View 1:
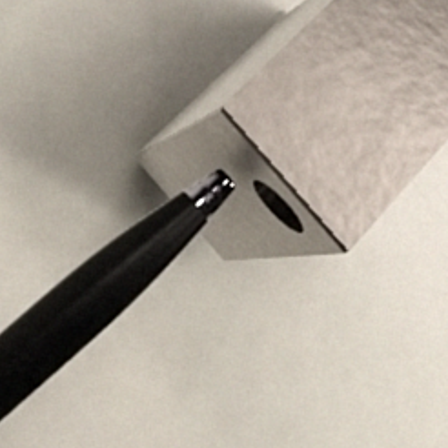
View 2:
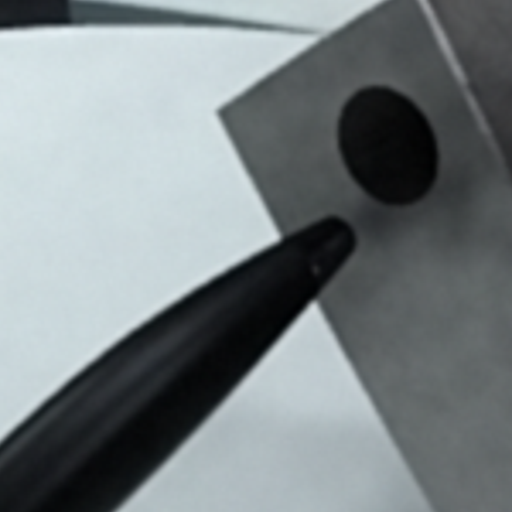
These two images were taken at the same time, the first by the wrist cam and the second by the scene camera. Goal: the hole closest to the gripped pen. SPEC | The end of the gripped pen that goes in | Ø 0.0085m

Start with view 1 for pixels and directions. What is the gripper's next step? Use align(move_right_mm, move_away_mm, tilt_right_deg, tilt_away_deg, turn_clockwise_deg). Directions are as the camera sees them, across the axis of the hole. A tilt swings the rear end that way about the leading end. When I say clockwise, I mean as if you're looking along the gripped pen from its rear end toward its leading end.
align(7.7, -3.4, 4, -5, 0)
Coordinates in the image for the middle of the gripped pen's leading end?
[228, 177]
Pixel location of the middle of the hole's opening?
[277, 206]
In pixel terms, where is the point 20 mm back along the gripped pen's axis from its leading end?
[115, 276]
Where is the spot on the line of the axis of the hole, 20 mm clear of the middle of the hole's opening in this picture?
[172, 317]
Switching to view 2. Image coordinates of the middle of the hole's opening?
[386, 146]
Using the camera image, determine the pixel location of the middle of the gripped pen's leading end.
[341, 233]
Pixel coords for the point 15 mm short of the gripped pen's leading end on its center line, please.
[209, 341]
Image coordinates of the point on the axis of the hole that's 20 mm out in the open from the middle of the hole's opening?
[188, 259]
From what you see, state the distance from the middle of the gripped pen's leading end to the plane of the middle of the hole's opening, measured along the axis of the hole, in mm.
1.5
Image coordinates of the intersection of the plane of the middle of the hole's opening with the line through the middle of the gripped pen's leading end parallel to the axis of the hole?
[353, 226]
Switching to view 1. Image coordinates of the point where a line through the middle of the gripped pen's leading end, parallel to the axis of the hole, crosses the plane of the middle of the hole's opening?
[235, 170]
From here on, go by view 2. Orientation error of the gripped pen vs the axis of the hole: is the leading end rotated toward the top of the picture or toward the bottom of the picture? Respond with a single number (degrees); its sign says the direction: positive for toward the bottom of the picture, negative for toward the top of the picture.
-5
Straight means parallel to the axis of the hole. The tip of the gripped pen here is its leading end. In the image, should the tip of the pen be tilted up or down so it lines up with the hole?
down
